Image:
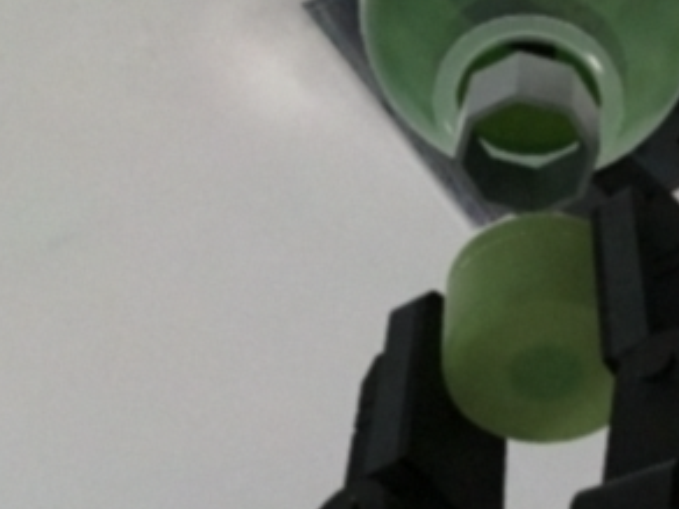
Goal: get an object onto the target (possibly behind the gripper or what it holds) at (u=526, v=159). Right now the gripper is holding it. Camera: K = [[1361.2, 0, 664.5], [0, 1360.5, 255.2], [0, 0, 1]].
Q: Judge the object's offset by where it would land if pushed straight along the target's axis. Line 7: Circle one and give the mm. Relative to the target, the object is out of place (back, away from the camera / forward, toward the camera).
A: Back, away from the camera, 7 mm
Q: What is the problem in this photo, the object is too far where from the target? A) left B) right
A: B
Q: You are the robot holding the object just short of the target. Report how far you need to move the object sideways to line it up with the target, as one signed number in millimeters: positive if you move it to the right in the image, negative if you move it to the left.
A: -4 mm
